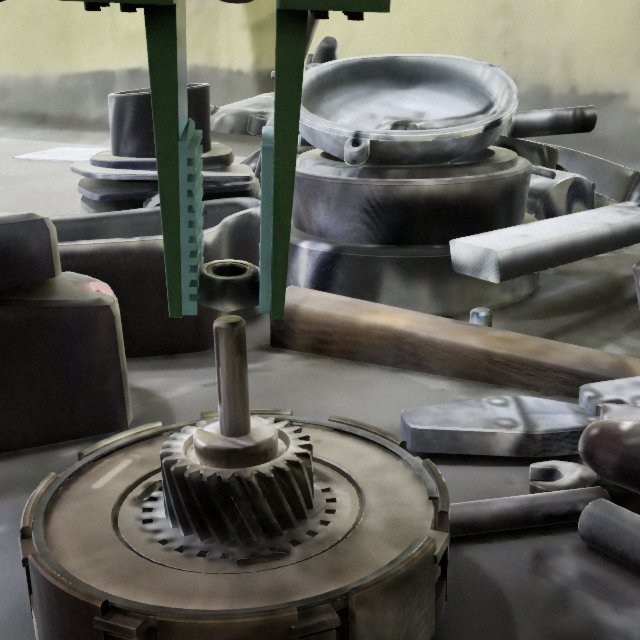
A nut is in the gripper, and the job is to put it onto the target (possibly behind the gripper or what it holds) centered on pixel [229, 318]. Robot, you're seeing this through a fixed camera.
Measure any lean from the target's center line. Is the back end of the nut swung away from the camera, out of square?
No
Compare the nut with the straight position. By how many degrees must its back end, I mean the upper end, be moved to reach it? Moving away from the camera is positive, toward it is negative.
+7°
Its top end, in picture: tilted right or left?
right
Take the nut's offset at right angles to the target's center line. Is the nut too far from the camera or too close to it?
Too close to the camera, by 2.9 mm.
